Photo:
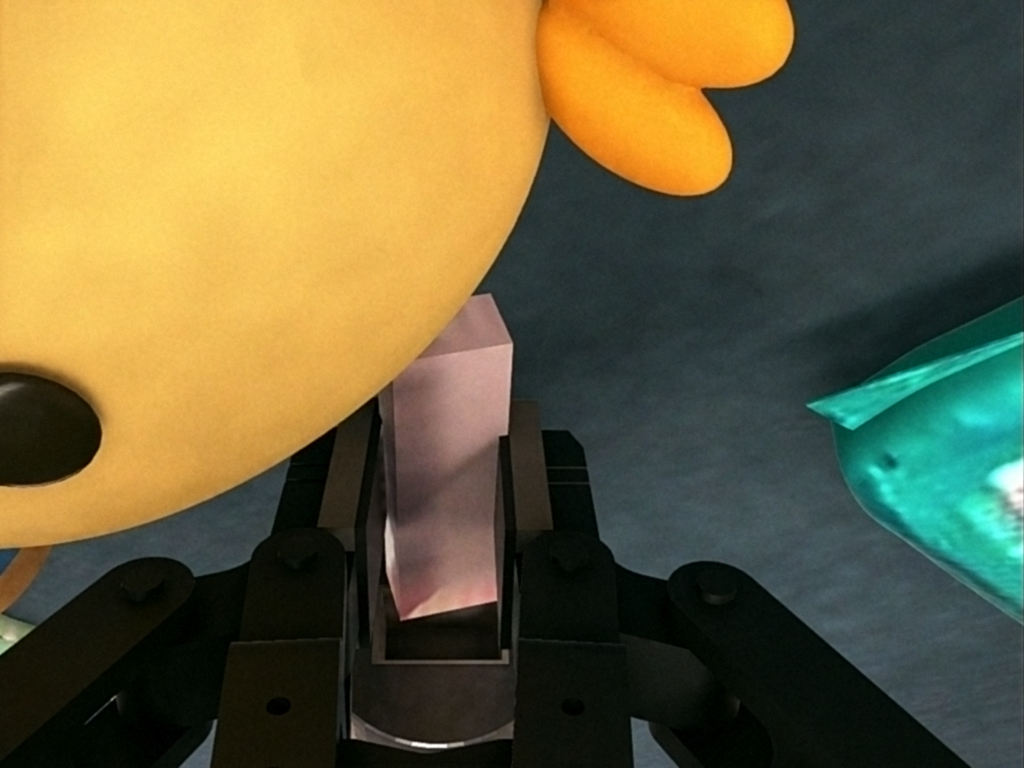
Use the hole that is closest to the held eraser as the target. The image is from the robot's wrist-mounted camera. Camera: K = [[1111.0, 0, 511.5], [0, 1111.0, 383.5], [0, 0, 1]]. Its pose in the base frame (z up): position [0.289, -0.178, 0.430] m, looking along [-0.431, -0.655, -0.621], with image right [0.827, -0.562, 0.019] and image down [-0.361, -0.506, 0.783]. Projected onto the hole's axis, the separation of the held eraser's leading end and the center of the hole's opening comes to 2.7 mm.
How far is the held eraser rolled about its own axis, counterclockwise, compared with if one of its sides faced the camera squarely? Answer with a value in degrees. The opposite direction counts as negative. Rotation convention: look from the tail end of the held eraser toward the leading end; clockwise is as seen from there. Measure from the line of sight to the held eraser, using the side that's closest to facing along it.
16

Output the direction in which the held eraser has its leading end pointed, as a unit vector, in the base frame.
[-0.61, -0.79, 0.09]

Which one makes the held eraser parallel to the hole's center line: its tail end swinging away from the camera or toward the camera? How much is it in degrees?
5 deg toward

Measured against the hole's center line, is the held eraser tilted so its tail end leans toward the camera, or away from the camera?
Away

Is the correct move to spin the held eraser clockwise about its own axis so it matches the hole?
Yes

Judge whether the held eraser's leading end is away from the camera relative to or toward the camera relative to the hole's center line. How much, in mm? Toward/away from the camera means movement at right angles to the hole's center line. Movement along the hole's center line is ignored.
5.9 mm away

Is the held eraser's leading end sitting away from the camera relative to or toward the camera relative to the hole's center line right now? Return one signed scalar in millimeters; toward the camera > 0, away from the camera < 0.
-5.9

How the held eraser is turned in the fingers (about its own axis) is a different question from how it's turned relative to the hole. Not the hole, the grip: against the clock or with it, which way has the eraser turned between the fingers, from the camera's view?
against

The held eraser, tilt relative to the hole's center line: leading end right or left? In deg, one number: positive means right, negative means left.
-1

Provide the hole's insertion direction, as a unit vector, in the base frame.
[-0.59, -0.81, 0.00]

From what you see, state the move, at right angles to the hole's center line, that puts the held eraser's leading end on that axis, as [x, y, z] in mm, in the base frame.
[-0.2, 0.2, 5.9]
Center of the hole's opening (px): x=440, y=623
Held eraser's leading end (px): x=442, y=587
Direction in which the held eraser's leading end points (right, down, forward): [-0.05, 0.69, 0.72]
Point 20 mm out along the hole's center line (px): x=439, y=570
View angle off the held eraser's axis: 33 deg
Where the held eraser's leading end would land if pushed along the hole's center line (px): x=443, y=594
